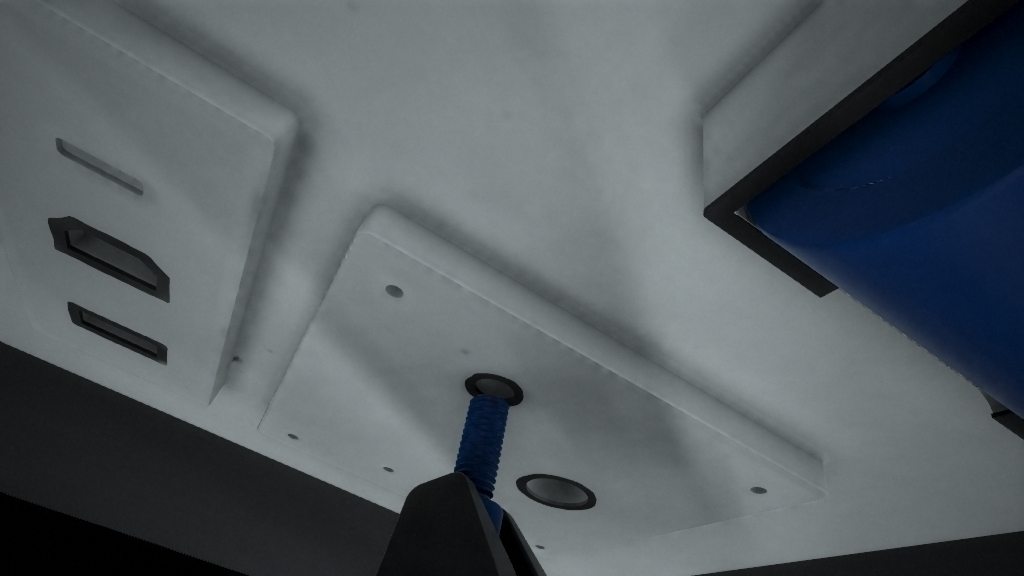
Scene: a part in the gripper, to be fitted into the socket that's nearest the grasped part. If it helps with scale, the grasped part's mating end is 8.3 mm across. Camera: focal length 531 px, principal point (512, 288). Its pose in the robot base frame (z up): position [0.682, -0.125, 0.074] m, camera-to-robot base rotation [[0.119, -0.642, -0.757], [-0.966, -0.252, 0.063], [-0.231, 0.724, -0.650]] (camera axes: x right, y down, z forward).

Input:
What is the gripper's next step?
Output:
Tilt the part's back end 4 degrees left, pivoting on its leading end. Shift the part 0.5 mm away from the camera. Then guide it straight in.

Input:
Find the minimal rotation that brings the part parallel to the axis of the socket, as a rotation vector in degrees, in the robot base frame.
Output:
[-4, 1, 0]

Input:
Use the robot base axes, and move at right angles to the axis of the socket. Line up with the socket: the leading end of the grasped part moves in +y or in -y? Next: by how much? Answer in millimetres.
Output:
-y, 0.1 mm

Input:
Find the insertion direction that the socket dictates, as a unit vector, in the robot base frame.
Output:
[0.00, 0.00, -1.00]
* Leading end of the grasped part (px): (489, 403)
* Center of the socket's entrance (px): (494, 390)
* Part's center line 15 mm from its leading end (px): (474, 474)
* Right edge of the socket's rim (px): (514, 396)
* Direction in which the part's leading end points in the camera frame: [0.17, -0.75, 0.64]
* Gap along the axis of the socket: 3.4 mm
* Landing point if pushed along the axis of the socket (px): (494, 389)
